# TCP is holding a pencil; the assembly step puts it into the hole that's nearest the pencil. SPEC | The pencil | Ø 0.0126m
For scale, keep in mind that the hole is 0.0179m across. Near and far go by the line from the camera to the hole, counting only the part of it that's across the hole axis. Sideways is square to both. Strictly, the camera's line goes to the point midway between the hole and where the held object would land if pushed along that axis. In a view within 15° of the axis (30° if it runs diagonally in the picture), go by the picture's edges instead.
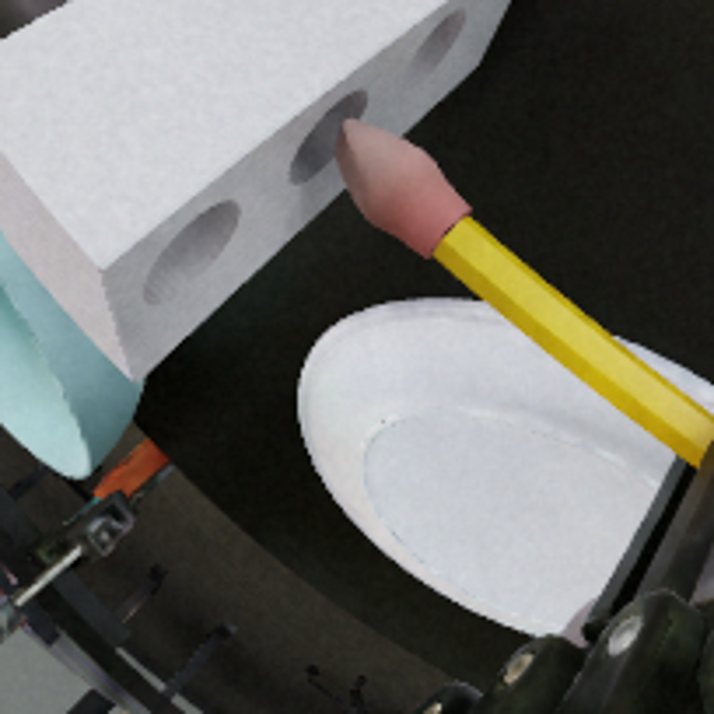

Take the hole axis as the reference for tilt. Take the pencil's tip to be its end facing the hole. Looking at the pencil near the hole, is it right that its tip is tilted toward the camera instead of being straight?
No
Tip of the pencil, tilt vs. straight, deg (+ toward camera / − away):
-3°
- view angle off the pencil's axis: 71°
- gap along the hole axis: 1 mm
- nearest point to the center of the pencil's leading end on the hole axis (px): (336, 144)
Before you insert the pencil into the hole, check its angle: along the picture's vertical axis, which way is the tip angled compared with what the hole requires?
Up
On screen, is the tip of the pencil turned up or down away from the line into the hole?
up
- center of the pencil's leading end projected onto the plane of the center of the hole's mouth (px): (333, 127)
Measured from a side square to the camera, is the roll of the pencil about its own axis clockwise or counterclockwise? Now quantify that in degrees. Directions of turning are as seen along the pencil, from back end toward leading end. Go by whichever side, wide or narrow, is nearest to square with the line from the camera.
clockwise, 34°
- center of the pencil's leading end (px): (340, 133)
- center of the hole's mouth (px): (329, 138)
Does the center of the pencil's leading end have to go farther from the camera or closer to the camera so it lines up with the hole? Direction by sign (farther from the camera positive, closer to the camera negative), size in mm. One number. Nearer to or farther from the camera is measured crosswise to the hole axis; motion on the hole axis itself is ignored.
1
